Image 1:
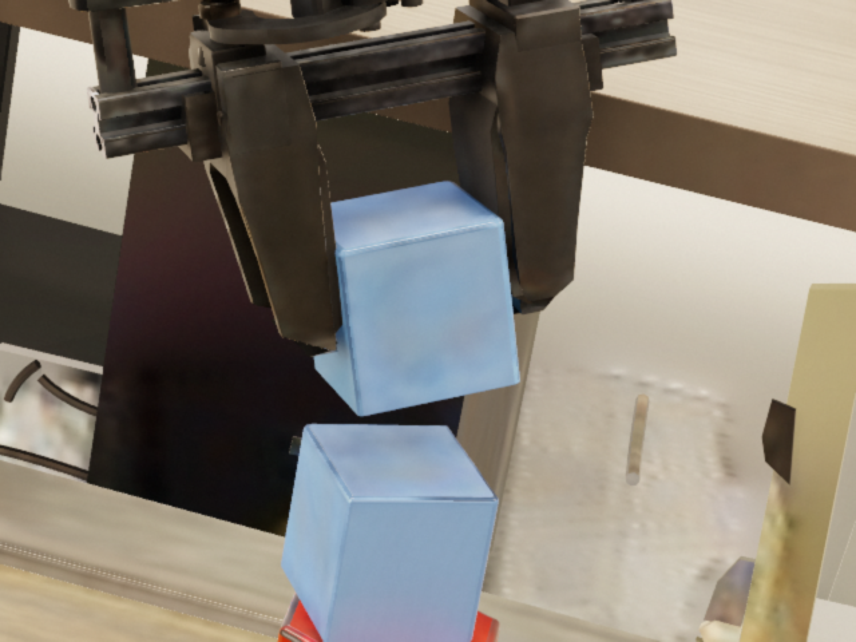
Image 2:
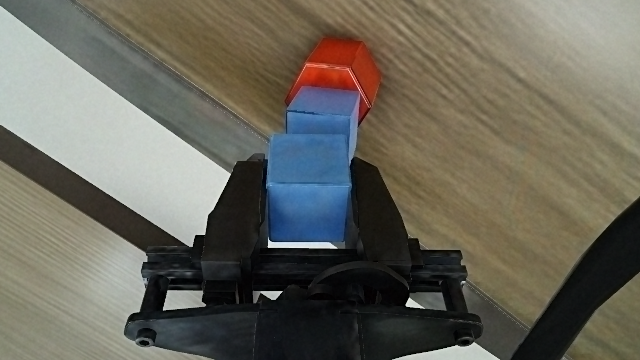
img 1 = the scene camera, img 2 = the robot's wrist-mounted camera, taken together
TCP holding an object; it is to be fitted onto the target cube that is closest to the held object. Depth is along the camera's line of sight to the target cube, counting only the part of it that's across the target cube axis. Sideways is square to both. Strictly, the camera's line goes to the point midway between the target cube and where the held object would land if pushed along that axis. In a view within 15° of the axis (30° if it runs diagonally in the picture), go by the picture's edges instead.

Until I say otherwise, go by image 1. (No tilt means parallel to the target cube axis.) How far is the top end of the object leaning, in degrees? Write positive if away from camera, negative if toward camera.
+3°

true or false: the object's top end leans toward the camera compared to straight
false

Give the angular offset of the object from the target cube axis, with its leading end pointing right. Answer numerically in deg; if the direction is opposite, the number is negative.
16

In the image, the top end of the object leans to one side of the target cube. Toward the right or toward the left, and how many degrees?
Toward the left, 16°
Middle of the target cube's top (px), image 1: [400, 460]
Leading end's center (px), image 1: [416, 375]
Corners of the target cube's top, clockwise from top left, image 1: [300, 420], [449, 423], [503, 500], [349, 498]
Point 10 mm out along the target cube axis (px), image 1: [410, 408]
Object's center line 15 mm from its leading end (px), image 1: [406, 293]
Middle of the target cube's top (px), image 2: [316, 144]
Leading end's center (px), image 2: [307, 163]
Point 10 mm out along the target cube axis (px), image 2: [311, 155]
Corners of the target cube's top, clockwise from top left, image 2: [284, 108], [351, 116], [346, 179], [284, 170]
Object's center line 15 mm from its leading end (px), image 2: [307, 188]
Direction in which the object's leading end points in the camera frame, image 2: [-0.03, -0.65, 0.76]
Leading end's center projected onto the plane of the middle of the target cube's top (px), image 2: [316, 145]
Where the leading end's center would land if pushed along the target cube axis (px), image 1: [400, 458]

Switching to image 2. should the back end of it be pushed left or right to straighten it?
left

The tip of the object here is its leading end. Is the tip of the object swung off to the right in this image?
No.
